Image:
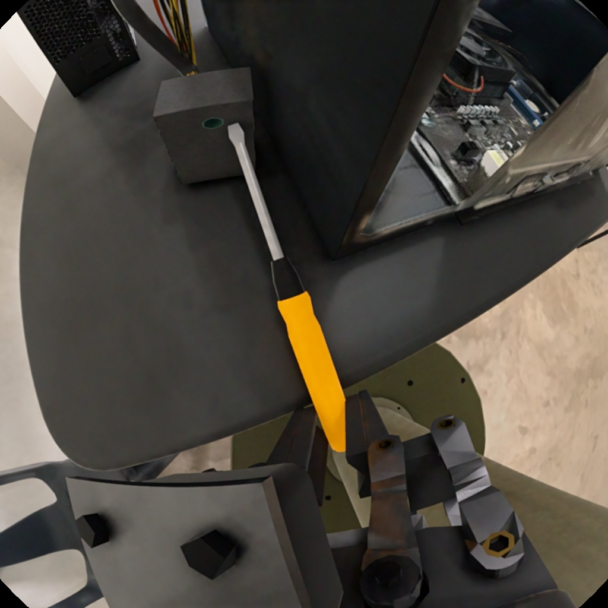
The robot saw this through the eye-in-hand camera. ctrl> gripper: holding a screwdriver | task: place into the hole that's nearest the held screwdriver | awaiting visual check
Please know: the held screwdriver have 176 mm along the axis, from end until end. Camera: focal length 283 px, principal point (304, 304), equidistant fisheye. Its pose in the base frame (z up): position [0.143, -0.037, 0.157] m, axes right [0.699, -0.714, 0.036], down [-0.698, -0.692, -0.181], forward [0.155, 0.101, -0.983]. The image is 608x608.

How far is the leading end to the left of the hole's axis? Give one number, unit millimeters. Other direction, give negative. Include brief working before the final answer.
Leading end at (233, 124), hole at (212, 123)
Gap along the axis ≈ 2.3 mm
Pushed straight in, it lands at (232, 122)
Its miss has a component of 20.1 px right
Scale that way ≈ 1.99 px/mm
Offset = 20.1 / 1.99 = 10.1 mm
Final answer: -10.1
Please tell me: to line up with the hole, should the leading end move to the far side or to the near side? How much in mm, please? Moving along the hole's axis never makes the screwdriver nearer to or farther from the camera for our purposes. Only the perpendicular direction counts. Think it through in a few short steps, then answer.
Leading end at (233, 124), hole at (212, 123)
Gap along the axis ≈ 2.3 mm
Pushed straight in, it lands at (232, 122)
Its miss has a component of 0.0 px to the far side
Scale that way ≈ 1.4 px/mm
Offset = 0.0 / 1.4 = 0.0 mm
Final answer: 0.0 mm
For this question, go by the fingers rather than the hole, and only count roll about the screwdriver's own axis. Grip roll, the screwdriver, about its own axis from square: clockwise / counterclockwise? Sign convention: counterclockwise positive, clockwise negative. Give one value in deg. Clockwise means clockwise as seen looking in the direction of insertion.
-10
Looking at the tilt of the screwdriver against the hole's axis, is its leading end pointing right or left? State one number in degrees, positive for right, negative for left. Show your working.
Leading end at (233, 124)
50 mm back along its center line: (262, 212)
If it were straight, that would be at (238, 205)
The difference has a component of 26.5 px right
At about 2.29 px/mm, that's 26.5 / 2.29 = 11.6 mm
Its back end leans asin(11.6 / 50) = 13° that way, so its leading end points left
Final answer: -13
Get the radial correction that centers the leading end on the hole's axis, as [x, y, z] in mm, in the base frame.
[-8.0, 5.9, 1.8]
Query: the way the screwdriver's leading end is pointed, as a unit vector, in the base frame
[0.41, 0.87, 0.27]
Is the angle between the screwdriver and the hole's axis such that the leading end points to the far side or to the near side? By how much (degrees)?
Near side, 14°
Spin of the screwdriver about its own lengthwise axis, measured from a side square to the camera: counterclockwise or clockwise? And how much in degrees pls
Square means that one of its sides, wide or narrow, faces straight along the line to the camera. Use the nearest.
0°
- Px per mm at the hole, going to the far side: 1.4
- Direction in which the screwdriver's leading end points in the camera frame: [-0.33, -0.94, -0.12]
